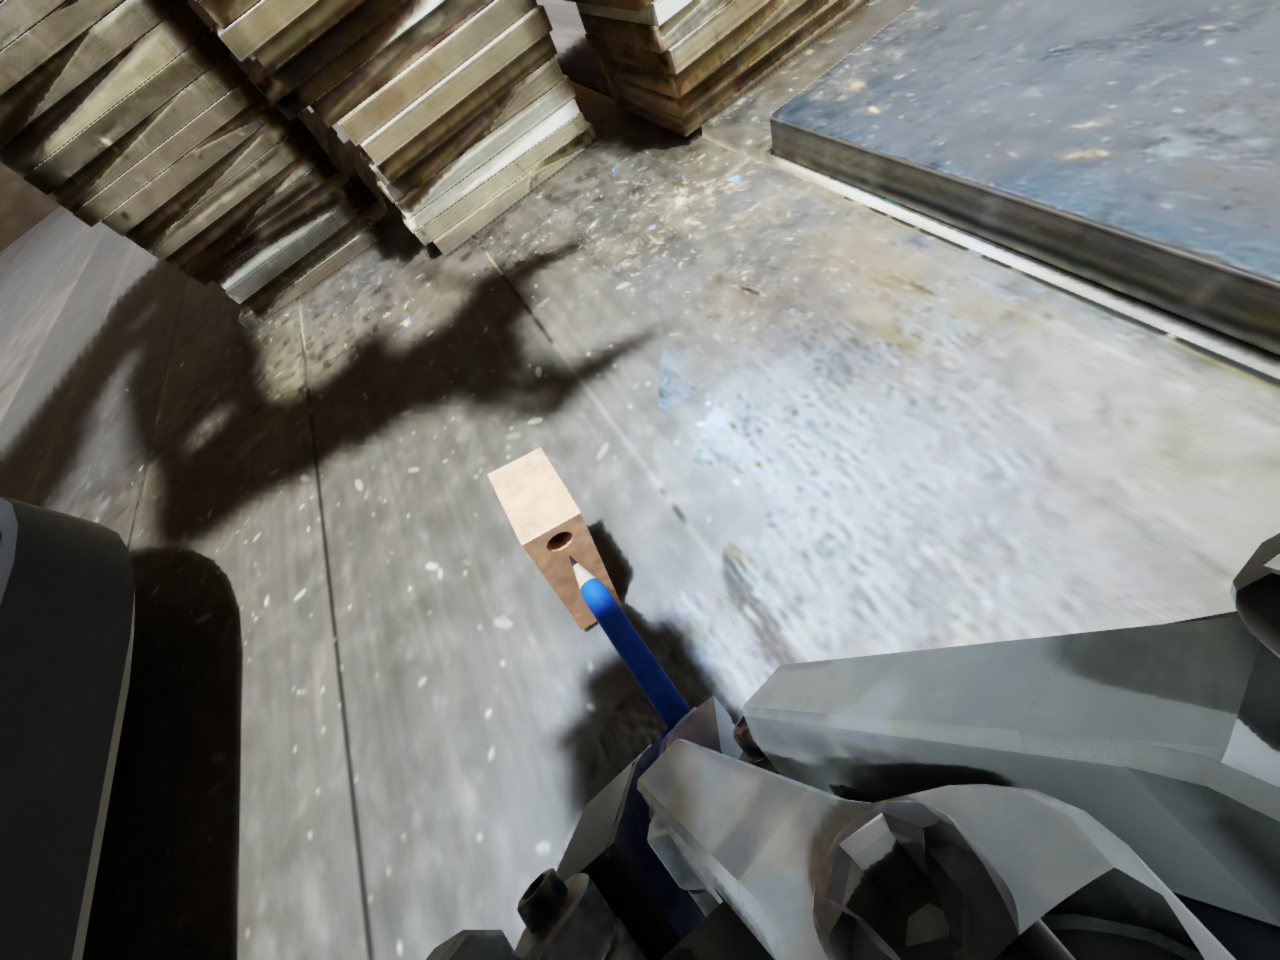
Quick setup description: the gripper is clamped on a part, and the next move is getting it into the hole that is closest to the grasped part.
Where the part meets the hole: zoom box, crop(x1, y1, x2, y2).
crop(520, 500, 650, 630)
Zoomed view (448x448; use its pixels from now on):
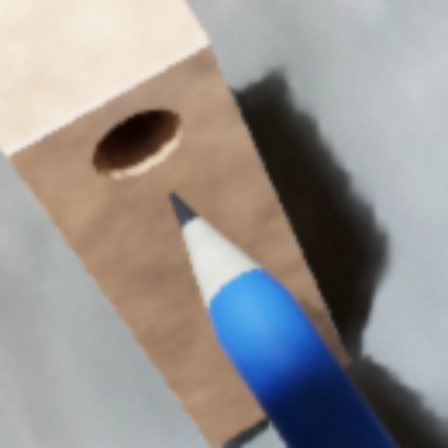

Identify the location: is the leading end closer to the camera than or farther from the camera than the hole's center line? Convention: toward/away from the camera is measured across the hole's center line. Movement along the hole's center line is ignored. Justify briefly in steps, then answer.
Leading end at (171, 194), hole at (138, 144)
Gap along the axis ≈ 0.1 mm
Pushed straight in, it lands at (170, 193)
Its miss has a component of 59.1 px farther from the camera
Scale that way ≈ 6.09 px/mm
Offset = 59.1 / 6.09 = 9.7 mm
Final answer: farther

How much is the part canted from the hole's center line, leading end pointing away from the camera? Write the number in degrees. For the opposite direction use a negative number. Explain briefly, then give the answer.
If it were straight, the part would be seen about 58° from end-on
It's seen about 60° from end-on
Its rear end leans 60 - 58 = 2° farther from the camera, so its leading end points closer to the camera
Final answer: -2

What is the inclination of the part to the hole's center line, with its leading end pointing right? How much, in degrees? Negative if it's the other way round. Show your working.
Leading end at (171, 194)
20 mm back along its center line: (285, 364)
If it were straight, that would be at (269, 370)
The difference has a component of 17.5 px right
At about 12.06 px/mm, that's 17.5 / 12.06 = 1.5 mm
Its rear end leans asin(1.5 / 20) = 4° that way, so its leading end points left
Final answer: -4
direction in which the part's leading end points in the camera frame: [-0.57, -0.63, 0.53]
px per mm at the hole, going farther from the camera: 6.4
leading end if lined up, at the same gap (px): (139, 145)
